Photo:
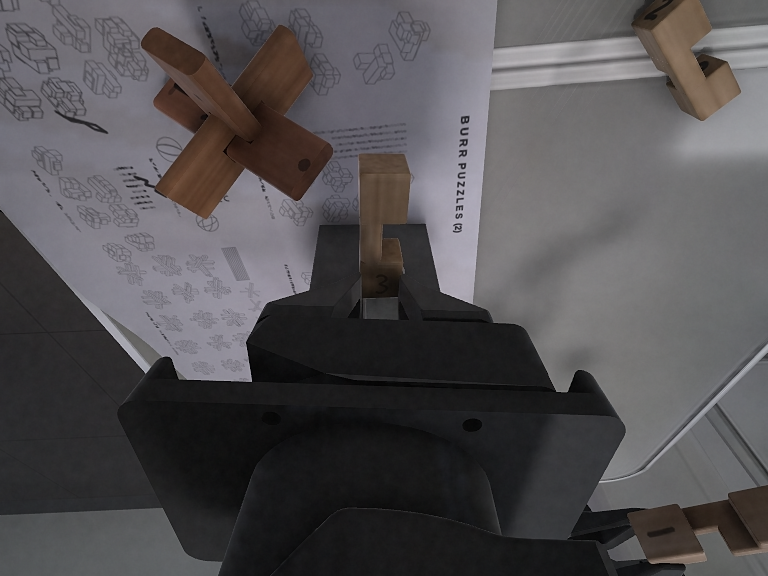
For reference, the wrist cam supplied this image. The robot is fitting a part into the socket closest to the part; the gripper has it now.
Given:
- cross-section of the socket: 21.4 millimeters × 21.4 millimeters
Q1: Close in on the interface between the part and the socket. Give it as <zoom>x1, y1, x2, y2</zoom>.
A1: <zoom>230, 130, 460, 360</zoom>
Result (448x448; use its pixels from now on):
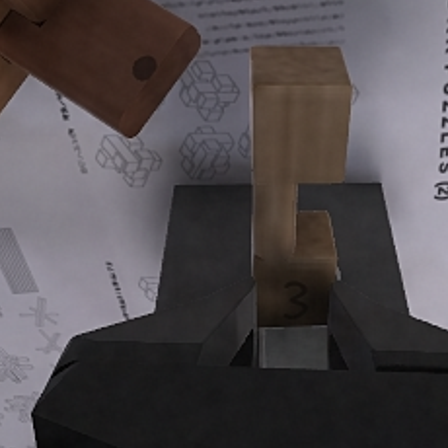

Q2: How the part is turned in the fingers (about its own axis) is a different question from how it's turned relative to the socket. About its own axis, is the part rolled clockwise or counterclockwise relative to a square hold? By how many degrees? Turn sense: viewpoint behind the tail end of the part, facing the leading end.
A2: 6 degrees counterclockwise

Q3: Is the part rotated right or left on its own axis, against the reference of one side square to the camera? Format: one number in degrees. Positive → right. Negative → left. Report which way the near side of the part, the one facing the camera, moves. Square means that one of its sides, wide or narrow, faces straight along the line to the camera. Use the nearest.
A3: 6

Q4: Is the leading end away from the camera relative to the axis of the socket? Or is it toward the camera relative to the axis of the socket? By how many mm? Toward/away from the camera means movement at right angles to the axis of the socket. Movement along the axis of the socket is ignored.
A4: 4.5 mm away

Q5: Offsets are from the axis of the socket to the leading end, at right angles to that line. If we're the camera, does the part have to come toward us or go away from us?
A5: toward us

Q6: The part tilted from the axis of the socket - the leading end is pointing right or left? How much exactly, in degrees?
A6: 1 degree left

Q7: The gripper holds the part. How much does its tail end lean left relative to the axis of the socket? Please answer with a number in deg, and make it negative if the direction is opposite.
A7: -1
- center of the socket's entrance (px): (305, 356)
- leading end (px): (290, 302)
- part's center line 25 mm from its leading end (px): (293, 220)
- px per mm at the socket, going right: 3.9
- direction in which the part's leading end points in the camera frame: [-0.04, 0.74, 0.67]

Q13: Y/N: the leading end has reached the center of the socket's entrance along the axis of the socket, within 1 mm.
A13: no
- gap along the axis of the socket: 14.7 mm
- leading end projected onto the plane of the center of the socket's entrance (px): (290, 344)
